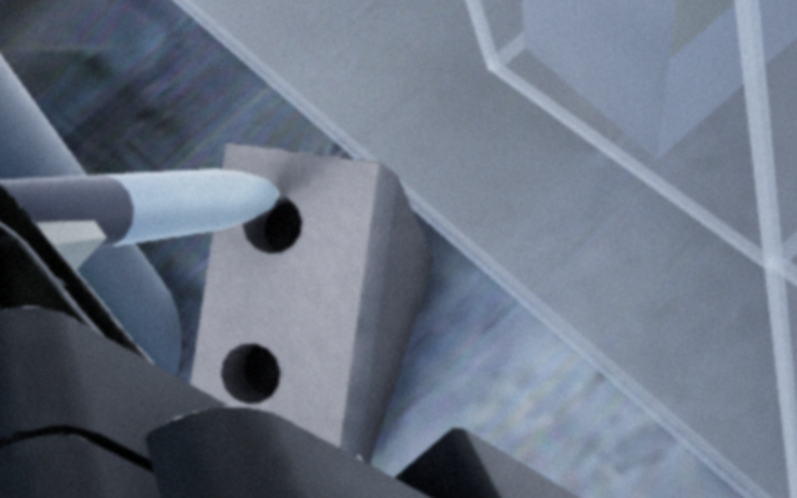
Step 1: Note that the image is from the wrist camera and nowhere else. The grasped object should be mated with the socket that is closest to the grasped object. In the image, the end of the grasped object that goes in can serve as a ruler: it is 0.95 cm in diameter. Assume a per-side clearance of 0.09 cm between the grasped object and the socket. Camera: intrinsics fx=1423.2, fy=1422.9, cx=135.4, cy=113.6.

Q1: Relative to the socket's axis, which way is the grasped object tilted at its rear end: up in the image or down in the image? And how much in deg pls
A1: 6 deg down
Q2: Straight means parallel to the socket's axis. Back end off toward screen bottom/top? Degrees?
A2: Toward screen bottom, 6°
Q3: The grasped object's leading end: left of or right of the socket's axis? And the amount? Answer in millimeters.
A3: 0.4 mm right
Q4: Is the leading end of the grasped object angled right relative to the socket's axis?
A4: yes
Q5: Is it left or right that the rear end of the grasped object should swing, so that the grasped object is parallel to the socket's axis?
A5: right
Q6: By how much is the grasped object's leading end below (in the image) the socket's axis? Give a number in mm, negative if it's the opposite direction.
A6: -5.6
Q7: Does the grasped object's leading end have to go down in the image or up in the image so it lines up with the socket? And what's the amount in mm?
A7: 5.6 mm down
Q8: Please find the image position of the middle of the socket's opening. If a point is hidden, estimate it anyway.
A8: (272, 223)
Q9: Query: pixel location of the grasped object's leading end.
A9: (272, 193)
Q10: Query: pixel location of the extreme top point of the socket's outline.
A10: (271, 193)
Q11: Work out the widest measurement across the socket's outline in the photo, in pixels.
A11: 60
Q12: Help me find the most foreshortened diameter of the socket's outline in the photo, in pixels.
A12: 58
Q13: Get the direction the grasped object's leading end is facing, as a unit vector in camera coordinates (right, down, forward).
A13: [0.43, 0.02, 0.90]
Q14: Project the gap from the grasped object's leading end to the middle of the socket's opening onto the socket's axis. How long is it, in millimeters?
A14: Hard to tell when looking along the axis: roughly 0 to 25 mm. A look from the side would help.
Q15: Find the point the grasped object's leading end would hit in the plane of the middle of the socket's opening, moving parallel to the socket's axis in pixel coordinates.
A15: (273, 194)
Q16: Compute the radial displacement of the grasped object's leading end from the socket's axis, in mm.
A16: 5.6
